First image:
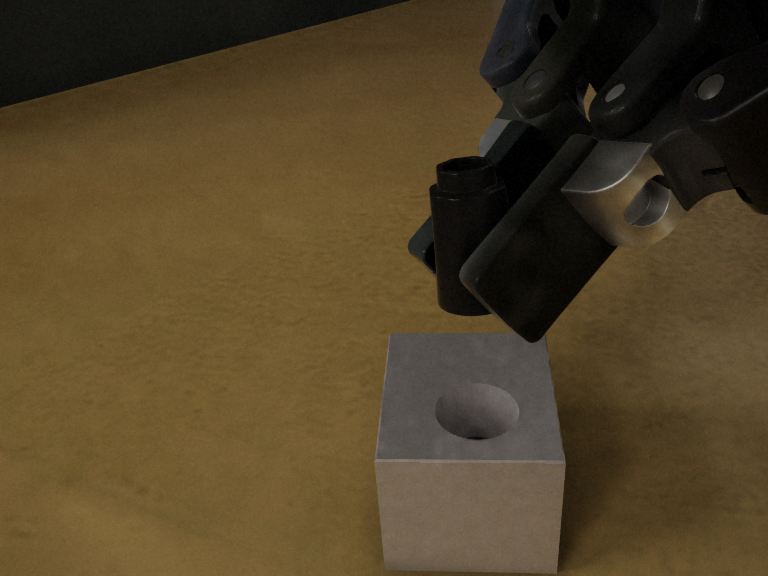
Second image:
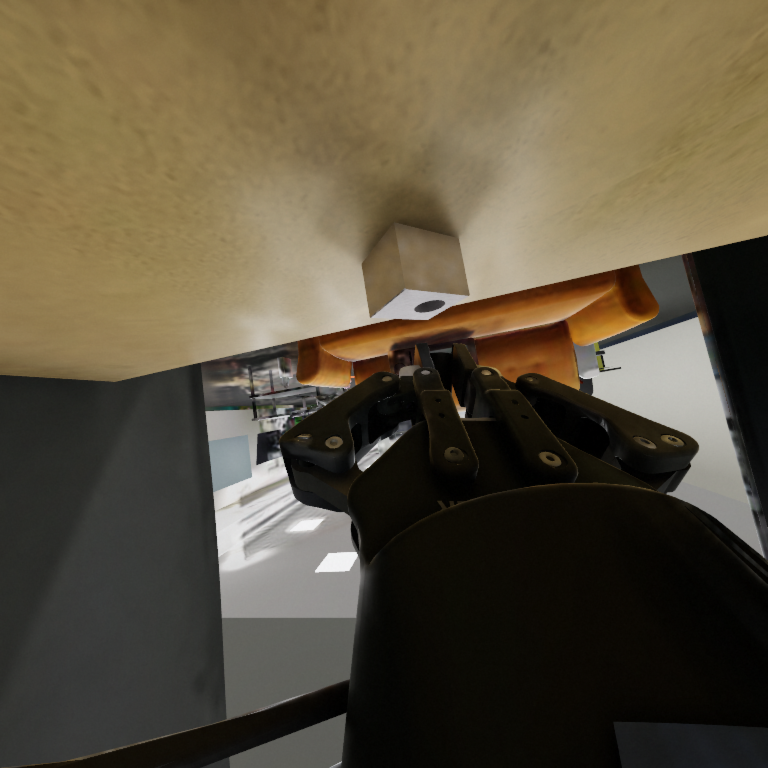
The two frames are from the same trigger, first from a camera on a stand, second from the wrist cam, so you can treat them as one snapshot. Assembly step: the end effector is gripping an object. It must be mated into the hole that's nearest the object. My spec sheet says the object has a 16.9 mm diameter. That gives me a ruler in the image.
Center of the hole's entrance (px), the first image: (476, 410)
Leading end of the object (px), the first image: (478, 298)
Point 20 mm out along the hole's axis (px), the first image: (476, 340)
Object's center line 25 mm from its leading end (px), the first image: (466, 184)
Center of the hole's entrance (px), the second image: (429, 306)
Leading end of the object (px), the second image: (438, 355)
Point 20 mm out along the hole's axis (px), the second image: (435, 337)
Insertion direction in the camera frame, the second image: [-0.15, -0.98, 0.10]
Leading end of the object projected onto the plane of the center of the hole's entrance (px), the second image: (430, 306)
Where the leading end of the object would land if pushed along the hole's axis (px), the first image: (478, 411)
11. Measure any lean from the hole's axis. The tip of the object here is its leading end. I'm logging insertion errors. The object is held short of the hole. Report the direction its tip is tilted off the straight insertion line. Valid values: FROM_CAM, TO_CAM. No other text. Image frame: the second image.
FROM_CAM
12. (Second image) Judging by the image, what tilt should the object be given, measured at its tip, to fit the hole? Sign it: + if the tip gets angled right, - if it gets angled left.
-10°
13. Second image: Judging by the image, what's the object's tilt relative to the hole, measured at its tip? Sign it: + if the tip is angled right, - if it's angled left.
10°
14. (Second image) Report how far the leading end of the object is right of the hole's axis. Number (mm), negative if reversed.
0.4
